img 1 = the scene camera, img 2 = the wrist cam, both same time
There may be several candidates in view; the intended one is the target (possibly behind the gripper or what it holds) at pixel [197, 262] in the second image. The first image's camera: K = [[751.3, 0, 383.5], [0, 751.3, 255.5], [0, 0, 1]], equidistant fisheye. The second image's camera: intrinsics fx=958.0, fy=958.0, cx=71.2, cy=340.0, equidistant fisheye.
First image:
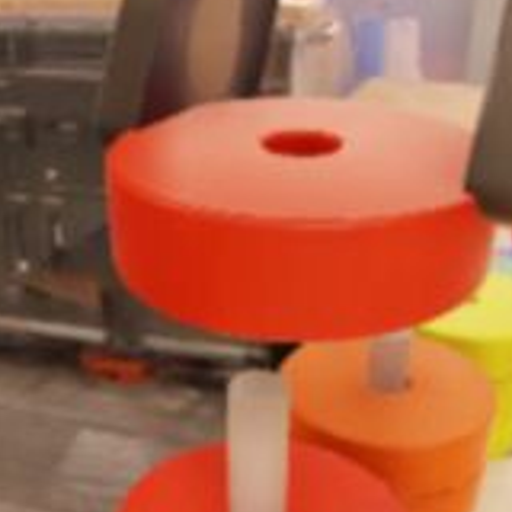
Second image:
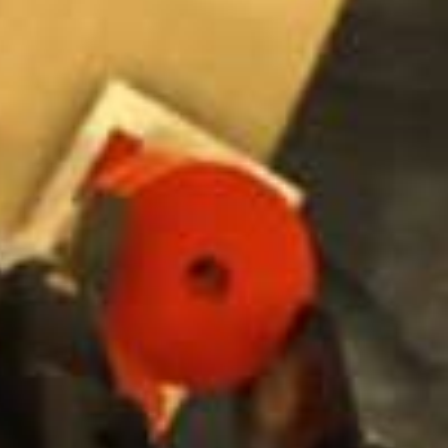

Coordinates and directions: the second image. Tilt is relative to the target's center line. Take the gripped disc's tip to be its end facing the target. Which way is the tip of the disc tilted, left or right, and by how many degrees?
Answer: Left, 2 degrees
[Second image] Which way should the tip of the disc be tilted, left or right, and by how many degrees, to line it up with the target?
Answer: Right, 2 degrees
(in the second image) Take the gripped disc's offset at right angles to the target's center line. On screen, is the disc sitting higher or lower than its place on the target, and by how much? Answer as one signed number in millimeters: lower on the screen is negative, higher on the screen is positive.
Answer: +1.5 mm
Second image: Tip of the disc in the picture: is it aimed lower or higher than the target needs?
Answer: lower
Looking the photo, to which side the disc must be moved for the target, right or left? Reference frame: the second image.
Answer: Right
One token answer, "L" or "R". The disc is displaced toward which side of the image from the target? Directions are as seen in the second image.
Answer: L
